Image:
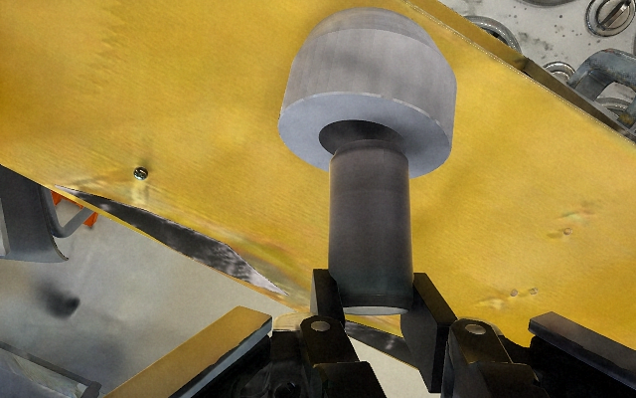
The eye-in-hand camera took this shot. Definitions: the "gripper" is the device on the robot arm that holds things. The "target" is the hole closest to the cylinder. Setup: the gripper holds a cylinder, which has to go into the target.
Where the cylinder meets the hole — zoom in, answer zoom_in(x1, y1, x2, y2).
zoom_in(200, 58, 540, 398)
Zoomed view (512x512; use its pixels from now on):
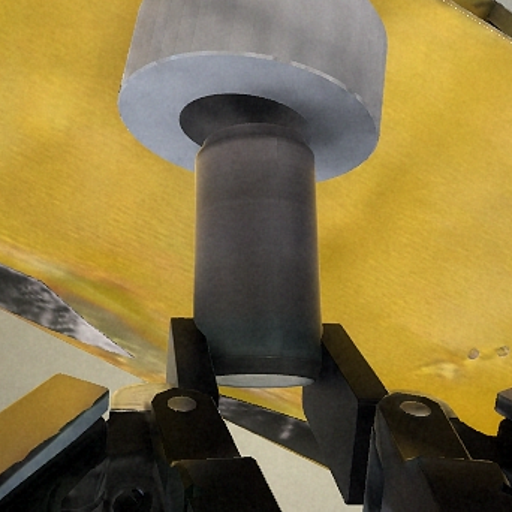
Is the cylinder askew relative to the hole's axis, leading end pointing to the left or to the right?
left
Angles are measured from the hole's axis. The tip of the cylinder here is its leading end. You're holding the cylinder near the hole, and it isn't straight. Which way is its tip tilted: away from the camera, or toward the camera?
toward
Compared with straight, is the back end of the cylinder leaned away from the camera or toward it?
Away from the camera
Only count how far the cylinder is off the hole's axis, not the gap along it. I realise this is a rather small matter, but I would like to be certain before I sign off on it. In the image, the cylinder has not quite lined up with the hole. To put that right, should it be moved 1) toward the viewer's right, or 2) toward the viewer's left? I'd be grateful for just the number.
2
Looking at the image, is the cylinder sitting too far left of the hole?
No
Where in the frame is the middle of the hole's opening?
(244, 129)
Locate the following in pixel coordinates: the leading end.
(254, 145)
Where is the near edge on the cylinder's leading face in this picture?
(259, 121)
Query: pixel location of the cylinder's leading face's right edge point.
(307, 145)
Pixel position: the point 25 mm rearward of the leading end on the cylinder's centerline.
(256, 248)
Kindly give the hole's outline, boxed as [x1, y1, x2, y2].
[179, 93, 312, 161]
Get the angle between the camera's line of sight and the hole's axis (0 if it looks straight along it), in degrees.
61
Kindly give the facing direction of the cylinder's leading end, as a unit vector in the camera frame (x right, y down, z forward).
[0.02, -0.94, 0.33]
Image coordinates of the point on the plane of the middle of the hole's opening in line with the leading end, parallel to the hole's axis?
(257, 126)
